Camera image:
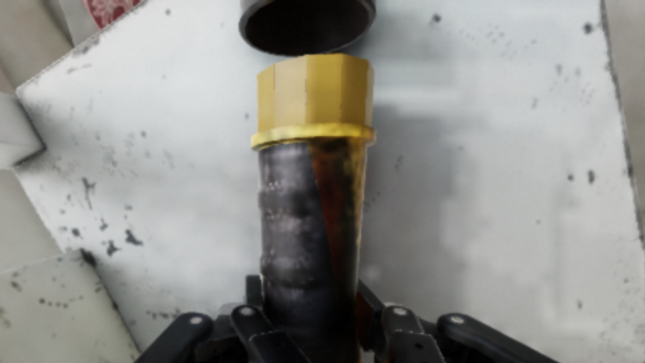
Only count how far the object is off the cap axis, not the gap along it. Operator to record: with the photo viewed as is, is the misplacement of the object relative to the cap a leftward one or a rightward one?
Rightward
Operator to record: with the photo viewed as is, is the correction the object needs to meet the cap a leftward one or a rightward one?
Leftward
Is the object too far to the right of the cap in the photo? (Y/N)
Y
